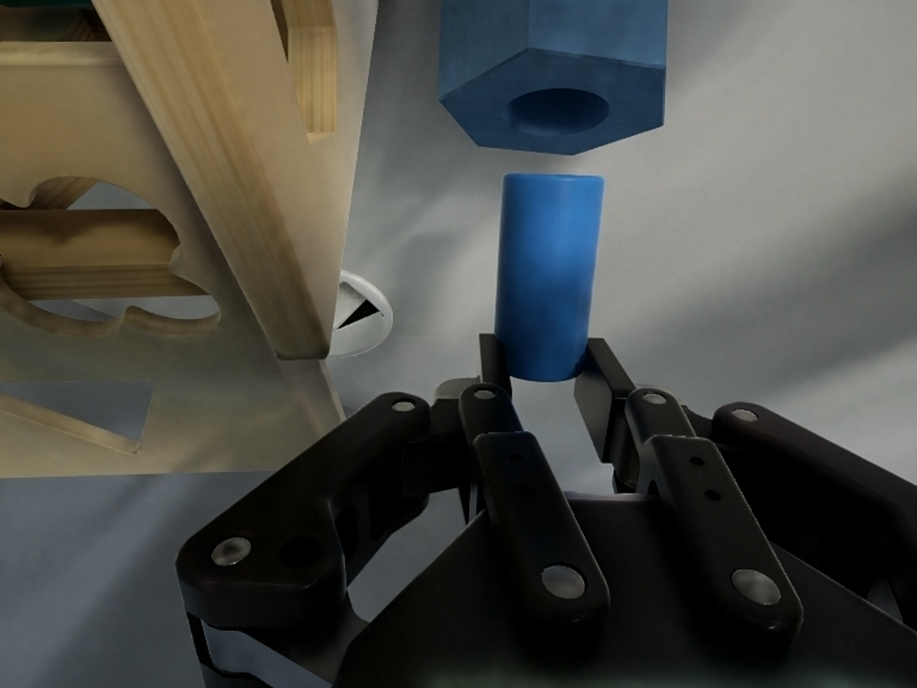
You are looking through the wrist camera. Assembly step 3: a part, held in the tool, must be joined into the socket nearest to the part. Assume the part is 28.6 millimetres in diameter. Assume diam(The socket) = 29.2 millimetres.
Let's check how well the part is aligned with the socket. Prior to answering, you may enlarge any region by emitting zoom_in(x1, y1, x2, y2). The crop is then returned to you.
zoom_in(310, 70, 700, 460)
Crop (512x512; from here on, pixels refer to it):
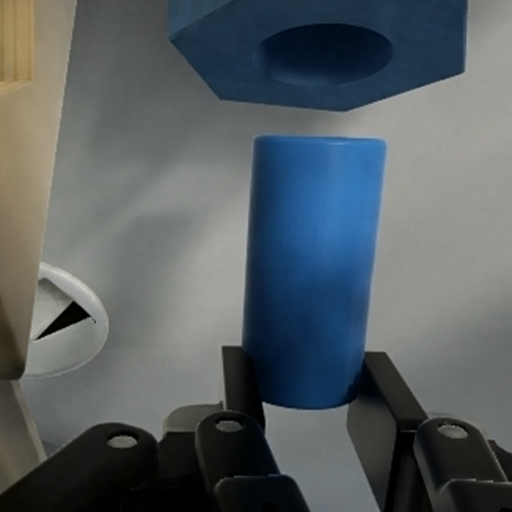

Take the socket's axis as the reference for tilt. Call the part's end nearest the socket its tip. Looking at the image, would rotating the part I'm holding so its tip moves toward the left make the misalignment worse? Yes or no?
No

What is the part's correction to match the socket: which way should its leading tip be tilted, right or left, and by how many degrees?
Left, 3.0 degrees

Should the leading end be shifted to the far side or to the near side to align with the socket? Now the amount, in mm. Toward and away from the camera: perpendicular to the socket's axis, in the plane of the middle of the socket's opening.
Near side, 2.3 mm

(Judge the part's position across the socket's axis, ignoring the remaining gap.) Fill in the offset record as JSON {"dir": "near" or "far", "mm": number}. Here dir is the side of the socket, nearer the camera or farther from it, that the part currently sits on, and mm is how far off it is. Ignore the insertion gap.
{"dir": "far", "mm": 2.3}

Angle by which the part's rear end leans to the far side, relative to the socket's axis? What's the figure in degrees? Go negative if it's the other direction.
18.5
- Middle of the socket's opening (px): (321, 57)
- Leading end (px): (319, 136)
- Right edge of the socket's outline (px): (393, 55)
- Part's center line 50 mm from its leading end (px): (301, 359)
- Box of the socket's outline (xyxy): [252, 23, 393, 86]
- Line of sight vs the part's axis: 89.9 degrees
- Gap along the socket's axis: 15.9 mm
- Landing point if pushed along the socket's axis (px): (322, 62)
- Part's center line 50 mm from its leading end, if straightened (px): (312, 370)
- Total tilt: 18.8 degrees
